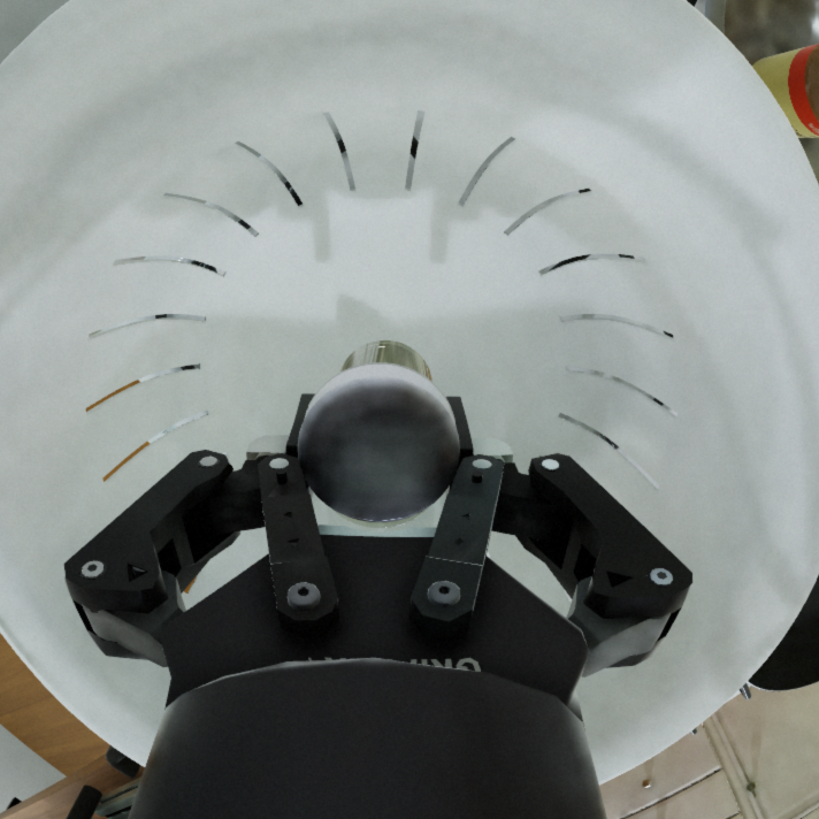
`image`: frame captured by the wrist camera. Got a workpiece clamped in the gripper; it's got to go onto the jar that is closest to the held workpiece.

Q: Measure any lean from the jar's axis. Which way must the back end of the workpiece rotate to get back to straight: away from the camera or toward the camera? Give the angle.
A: Away from the camera, 2°
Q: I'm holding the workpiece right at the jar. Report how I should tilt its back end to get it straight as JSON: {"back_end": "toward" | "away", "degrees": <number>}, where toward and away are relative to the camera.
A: {"back_end": "away", "degrees": 2}
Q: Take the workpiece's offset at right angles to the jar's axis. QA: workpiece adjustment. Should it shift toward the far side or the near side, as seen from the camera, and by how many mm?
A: Far side, 16.2 mm
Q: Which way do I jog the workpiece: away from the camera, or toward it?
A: away
